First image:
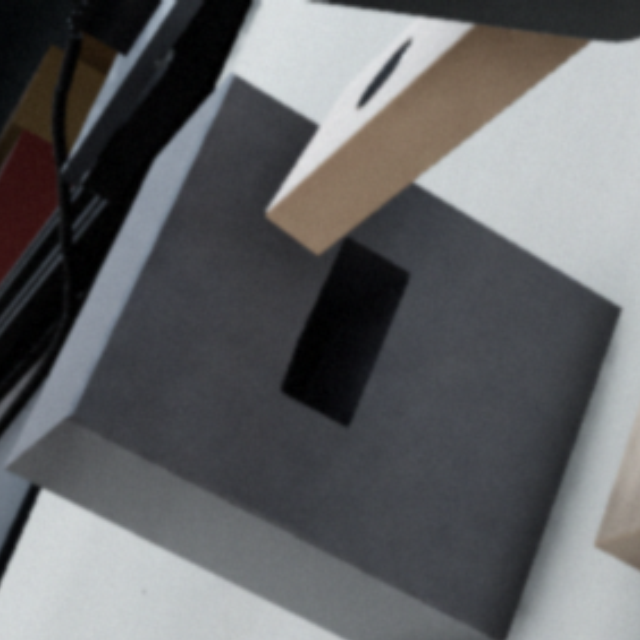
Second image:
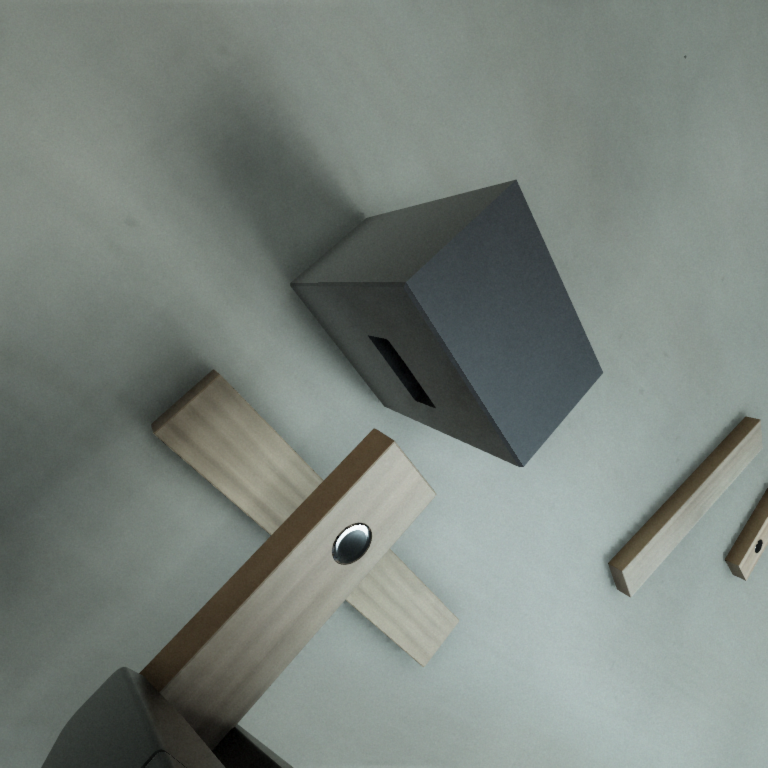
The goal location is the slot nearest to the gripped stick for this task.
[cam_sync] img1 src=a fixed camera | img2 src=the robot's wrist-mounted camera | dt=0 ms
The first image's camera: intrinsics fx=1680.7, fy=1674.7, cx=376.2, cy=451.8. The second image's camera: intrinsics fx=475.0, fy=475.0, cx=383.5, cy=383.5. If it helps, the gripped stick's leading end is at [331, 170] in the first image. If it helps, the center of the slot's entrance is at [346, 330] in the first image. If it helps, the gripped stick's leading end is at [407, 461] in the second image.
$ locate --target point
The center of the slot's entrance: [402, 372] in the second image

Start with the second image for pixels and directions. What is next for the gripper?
Roll the gripped stick 8 deg counterclockwise, as seen from its tail end. Move the gripped stick 12.6 mm left and 5.3 mm away from the camera. Then push it straight in.
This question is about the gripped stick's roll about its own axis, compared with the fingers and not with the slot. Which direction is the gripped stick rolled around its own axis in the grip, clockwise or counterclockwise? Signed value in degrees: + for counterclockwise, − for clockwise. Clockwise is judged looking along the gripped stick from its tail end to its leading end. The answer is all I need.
-7
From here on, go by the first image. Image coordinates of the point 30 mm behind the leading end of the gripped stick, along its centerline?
[483, 37]
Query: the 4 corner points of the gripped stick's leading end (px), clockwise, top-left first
[345, 86], [398, 127], [317, 258], [261, 216]
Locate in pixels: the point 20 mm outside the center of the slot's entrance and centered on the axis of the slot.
[433, 273]
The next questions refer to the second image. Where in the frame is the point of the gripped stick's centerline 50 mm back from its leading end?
[198, 690]
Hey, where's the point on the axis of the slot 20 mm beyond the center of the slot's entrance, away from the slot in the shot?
[333, 441]
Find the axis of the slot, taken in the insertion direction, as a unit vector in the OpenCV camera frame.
[0.69, -0.68, 0.25]
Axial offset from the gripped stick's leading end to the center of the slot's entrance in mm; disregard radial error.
13.5 mm
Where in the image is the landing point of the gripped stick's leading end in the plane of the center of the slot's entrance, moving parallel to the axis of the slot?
[454, 410]
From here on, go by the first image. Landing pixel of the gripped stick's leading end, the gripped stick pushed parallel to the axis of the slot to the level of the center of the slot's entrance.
[280, 215]
